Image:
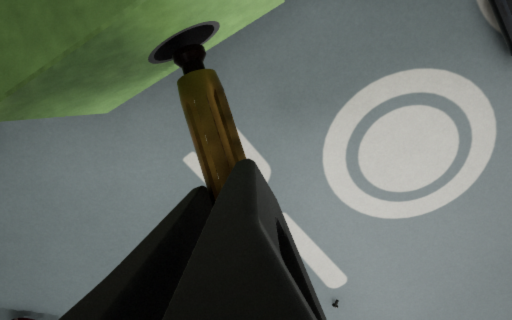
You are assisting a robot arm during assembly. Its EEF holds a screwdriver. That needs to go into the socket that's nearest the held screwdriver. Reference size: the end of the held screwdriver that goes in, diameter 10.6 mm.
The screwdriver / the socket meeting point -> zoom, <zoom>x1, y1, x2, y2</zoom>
<zoom>90, 0, 330, 240</zoom>
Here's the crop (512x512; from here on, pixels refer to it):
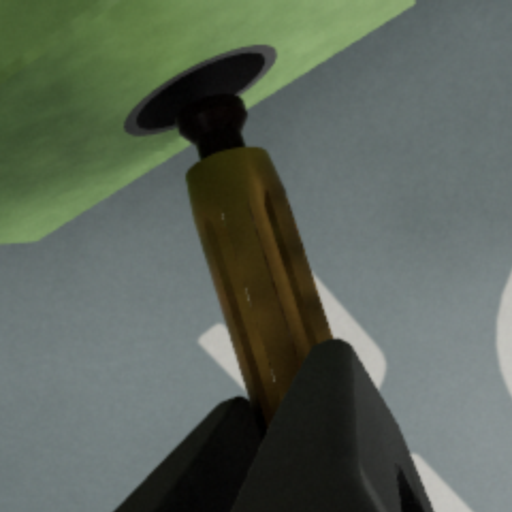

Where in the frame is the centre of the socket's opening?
[201, 92]

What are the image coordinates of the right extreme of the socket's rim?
[265, 58]

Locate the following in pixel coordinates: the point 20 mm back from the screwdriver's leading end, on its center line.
[262, 276]

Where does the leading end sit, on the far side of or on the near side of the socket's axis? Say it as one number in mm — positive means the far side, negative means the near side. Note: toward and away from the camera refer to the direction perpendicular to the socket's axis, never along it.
-0.2

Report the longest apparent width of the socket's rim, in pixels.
144

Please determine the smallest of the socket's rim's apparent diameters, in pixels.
42

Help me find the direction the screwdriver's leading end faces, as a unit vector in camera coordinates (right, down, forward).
[-0.31, -0.94, 0.15]

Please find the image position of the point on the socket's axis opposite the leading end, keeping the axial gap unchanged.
[210, 109]

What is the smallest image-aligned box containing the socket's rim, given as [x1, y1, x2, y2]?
[136, 52, 265, 129]

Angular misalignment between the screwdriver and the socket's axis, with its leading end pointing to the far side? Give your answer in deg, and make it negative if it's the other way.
10

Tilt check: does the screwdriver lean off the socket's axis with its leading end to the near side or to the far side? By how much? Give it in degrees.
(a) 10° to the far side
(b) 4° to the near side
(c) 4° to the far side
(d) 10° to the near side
a

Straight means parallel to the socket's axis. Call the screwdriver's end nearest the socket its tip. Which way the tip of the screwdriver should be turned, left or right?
It should be turned to the left.

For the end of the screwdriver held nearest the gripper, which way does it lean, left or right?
left

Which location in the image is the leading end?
[209, 109]

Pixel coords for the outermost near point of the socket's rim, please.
[190, 72]

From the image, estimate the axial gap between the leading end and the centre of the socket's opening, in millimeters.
2.2

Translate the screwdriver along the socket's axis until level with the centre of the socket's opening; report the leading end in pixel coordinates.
[200, 92]

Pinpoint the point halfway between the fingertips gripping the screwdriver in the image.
[308, 413]
